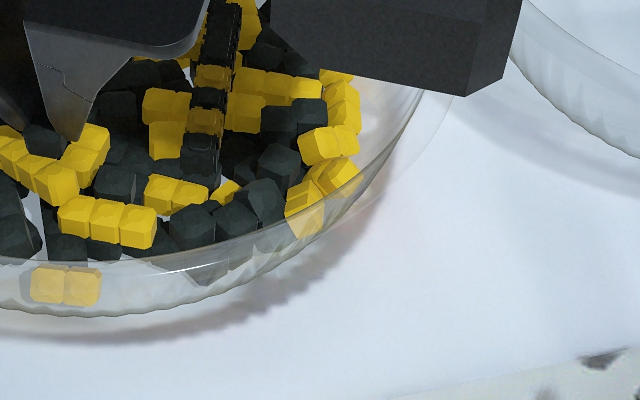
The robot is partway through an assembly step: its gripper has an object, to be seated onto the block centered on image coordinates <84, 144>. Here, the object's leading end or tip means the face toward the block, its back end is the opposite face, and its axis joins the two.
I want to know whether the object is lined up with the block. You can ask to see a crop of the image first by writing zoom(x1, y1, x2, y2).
zoom(0, 40, 170, 210)
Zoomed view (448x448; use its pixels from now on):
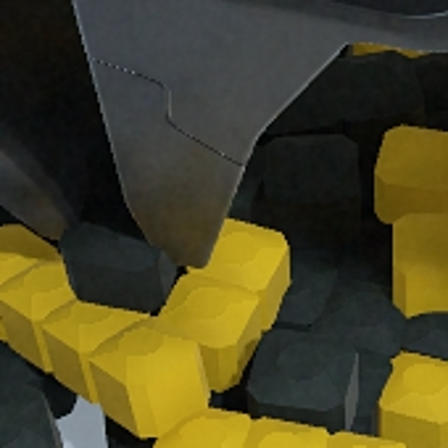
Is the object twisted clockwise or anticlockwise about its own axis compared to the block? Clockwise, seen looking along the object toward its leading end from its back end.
Anticlockwise
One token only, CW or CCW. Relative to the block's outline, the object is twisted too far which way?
CCW
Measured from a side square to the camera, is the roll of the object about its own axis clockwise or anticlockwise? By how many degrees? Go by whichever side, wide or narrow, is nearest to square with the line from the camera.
Clockwise, 25.4 degrees
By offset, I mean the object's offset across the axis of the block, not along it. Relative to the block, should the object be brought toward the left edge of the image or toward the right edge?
It should be brought toward the right edge.
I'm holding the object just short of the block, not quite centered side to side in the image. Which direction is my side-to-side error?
Leftward.
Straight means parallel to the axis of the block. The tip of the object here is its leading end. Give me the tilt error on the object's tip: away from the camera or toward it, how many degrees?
Away from the camera, 9.1°
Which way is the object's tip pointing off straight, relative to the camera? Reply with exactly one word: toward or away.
away
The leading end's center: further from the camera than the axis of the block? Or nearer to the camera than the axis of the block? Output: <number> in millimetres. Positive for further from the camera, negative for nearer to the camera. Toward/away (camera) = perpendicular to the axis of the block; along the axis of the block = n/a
2
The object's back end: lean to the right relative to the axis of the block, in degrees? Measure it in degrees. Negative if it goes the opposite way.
-3.6
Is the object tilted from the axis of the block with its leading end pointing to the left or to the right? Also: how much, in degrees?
Right, 3.6 degrees
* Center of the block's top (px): (222, 274)
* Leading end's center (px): (151, 197)
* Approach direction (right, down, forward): [-0.09, 0.64, 0.76]
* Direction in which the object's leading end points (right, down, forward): [-0.05, 0.51, 0.86]
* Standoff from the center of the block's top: 8 mm
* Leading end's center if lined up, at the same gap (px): (218, 212)
